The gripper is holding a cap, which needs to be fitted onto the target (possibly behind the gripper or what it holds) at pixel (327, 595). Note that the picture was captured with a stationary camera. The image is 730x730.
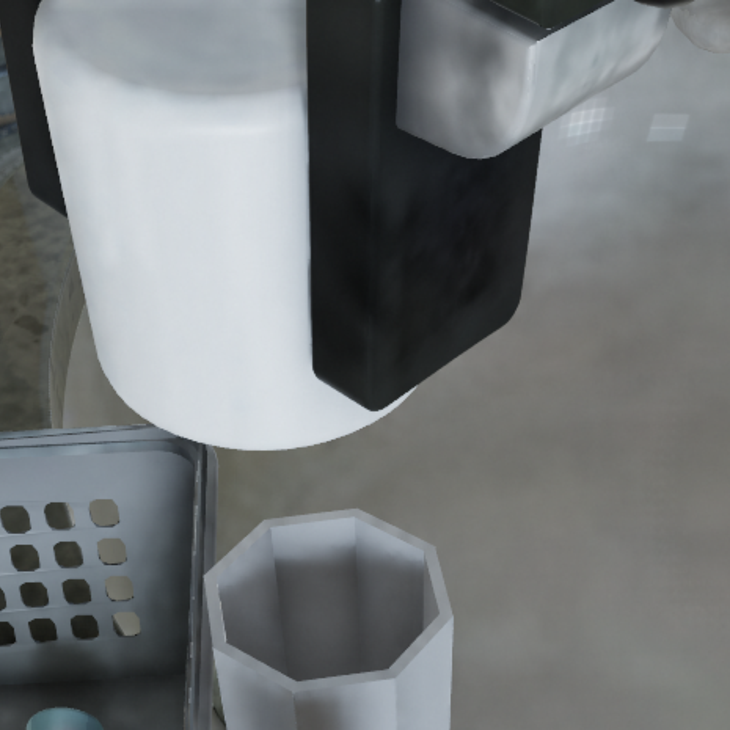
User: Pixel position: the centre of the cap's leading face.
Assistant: [269, 345]

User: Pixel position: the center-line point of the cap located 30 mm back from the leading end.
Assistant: [241, 51]

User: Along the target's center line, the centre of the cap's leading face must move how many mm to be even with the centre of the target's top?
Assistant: 26.1 mm

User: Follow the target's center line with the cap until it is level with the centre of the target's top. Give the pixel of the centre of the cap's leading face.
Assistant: [287, 533]

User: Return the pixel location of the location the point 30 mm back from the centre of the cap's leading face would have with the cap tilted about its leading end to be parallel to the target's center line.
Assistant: [240, 47]

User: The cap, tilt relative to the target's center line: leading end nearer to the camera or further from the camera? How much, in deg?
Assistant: Further, 1 degree

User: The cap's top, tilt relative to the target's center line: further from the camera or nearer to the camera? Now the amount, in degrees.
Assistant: Nearer, 1 degree

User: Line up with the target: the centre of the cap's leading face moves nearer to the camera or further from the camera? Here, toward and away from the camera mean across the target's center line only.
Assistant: Nearer

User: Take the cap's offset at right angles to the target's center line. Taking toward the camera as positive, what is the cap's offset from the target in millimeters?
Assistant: -10.5 mm
